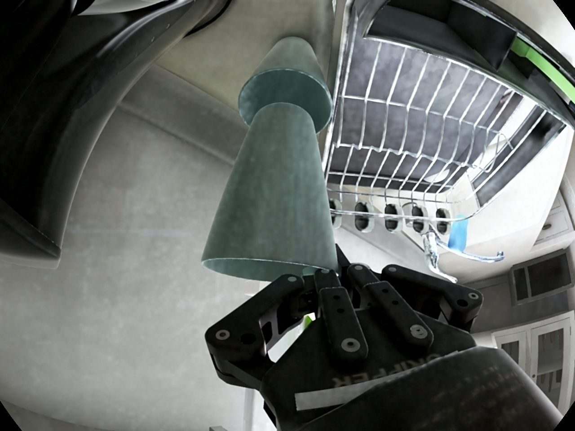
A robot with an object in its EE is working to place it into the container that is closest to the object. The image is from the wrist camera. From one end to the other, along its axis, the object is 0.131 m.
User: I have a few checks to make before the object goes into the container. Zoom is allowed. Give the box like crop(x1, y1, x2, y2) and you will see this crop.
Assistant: crop(130, 0, 460, 330)
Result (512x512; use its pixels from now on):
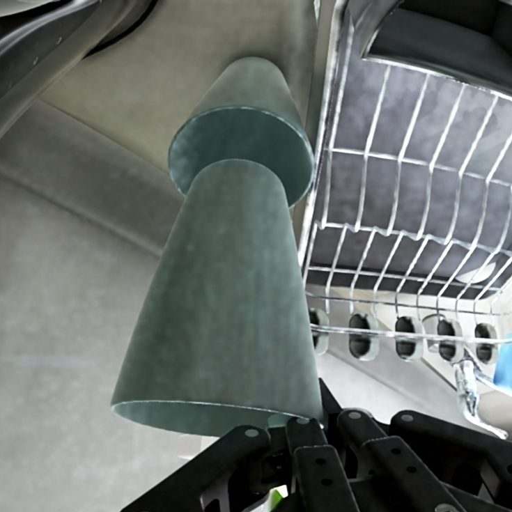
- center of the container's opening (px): [240, 169]
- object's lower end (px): [238, 191]
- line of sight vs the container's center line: 38°
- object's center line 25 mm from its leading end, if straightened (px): [234, 221]
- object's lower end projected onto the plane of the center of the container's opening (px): [240, 175]
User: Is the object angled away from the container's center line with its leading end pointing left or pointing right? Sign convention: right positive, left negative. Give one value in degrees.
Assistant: -1
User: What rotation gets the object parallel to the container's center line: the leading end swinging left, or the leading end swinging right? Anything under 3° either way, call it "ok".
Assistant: ok
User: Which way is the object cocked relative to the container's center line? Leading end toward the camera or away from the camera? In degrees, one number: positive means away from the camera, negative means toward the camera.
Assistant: -4
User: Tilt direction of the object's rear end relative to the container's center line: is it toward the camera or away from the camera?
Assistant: away
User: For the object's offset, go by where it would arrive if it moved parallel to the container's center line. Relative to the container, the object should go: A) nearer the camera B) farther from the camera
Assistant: A
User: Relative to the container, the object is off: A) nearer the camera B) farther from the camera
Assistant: B
